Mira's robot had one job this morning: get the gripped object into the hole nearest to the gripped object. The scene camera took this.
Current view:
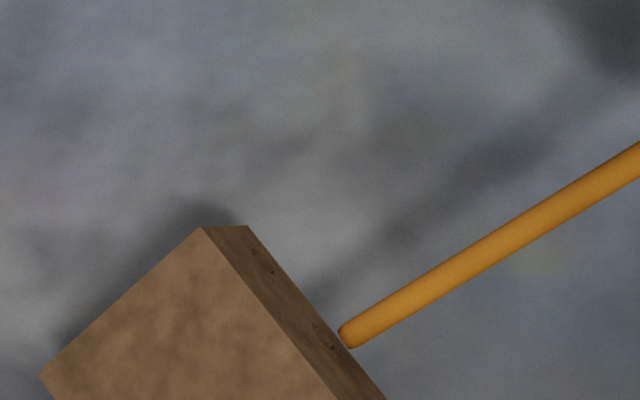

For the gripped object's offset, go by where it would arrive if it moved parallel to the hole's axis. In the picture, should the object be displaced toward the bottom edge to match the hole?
No

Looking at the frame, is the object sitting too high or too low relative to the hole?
Too low

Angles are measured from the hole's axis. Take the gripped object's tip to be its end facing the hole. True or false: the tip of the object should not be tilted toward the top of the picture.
True

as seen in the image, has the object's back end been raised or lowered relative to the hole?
it's been lowered.

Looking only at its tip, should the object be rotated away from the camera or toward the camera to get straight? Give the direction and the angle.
Away from the camera, 5°

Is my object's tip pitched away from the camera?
No.
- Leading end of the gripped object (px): (343, 339)
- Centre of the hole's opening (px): (323, 336)
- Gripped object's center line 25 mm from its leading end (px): (434, 284)
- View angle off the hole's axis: 74 degrees
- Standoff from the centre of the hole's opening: 3.2 mm
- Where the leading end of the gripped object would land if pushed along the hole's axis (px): (333, 348)
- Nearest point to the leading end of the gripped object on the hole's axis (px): (333, 328)
